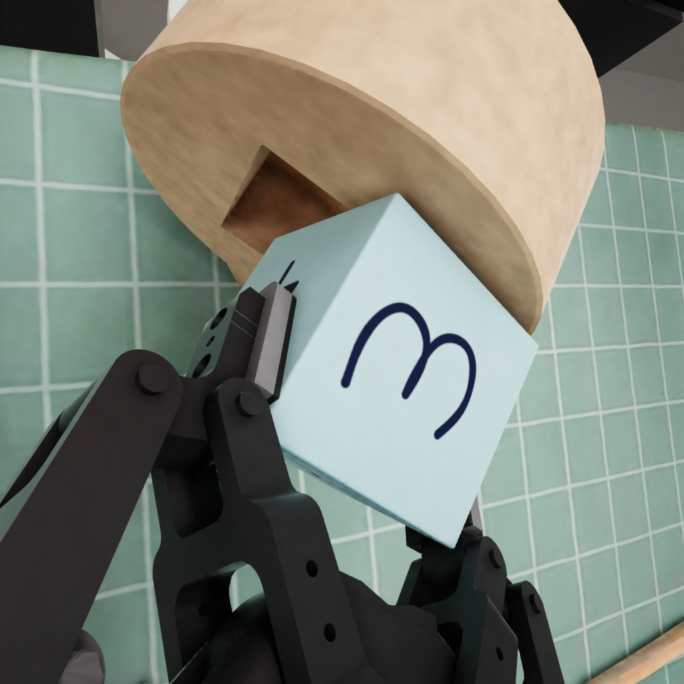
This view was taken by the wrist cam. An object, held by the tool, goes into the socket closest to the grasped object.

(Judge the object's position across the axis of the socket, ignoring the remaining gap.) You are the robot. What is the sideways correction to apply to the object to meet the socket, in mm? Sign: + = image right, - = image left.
-29 mm

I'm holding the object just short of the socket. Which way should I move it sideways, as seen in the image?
Left.

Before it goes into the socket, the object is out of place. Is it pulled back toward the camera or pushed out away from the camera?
Pulled back

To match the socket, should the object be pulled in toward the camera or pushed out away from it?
Pushed out

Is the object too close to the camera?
Yes.

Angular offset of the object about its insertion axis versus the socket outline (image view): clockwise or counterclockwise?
clockwise
